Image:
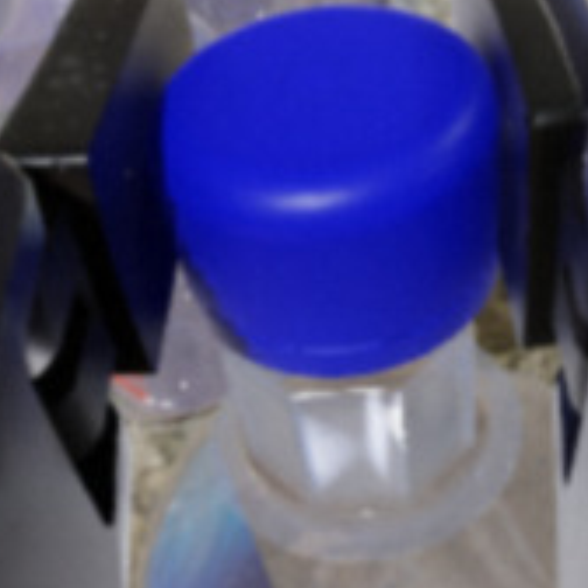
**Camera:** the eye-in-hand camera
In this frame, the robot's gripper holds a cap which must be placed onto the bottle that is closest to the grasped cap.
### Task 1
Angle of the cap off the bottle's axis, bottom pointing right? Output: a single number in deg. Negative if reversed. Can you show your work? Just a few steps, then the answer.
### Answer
Bottom at [344, 254]
20 mm back along its center line: [316, 85]
If it were straight, that would be at [319, 77]
The difference has a component of 4.2 px left
At about 12.45 px/mm, that's 4.2 / 12.45 = 0.3 mm
Its rear end leans asin(0.3 / 20) = 1° that way, so its bottom points right
=> 1

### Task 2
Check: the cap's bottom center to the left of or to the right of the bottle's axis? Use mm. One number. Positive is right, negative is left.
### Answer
0.5

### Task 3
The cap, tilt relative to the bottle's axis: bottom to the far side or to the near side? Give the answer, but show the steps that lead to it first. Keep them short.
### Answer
If it were straight, the cap would be seen about 47° from end-on
It's seen about 44° from end-on
Its rear end leans 47 - 44 = 3° to the near side, so its bottom points to the far side
=> far side

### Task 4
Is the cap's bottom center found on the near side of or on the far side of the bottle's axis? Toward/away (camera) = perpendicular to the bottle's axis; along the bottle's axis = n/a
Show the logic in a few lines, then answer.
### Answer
Bottom at [344, 254], bottle at [346, 311]
Gap along the axis ≈ 2.8 mm
Pushed straight on, it lands at [347, 274]
Its miss has a component of 36.5 px to the far side
Scale that way ≈ 7.45 px/mm
Offset = 36.5 / 7.45 = 4.9 mm
=> far side
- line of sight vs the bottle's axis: 43 degrees
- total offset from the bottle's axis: 4.9 mm
